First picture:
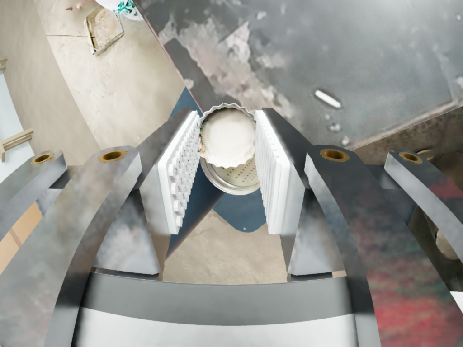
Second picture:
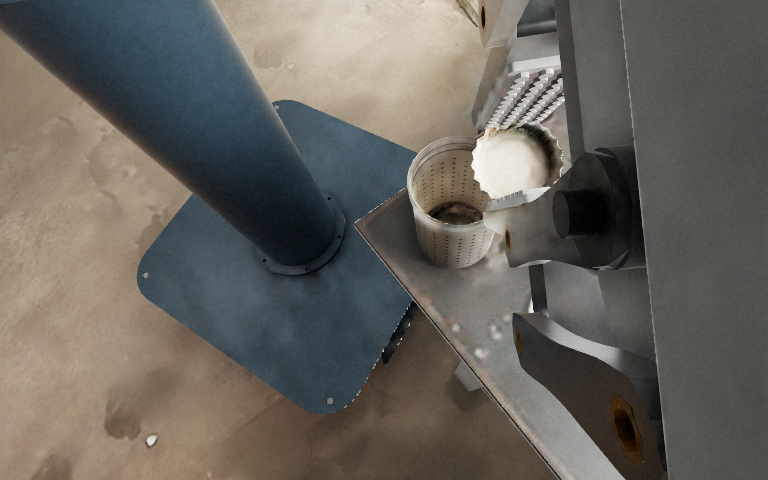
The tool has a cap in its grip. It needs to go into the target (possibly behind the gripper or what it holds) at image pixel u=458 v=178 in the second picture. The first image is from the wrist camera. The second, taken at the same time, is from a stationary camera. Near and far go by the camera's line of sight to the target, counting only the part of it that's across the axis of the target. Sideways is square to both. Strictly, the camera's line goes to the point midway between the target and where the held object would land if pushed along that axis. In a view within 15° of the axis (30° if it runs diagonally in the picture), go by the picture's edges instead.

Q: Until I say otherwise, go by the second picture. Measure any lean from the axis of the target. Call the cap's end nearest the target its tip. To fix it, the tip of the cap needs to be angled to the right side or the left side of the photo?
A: It needs to be angled to the right side.
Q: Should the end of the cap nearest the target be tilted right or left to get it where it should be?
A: right
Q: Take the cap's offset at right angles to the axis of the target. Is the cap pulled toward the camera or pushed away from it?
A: pushed
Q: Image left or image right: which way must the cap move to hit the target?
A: Image left
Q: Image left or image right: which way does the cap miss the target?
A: Image right
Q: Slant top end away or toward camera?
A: away
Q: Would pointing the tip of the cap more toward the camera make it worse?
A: No
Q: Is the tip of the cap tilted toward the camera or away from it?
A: away
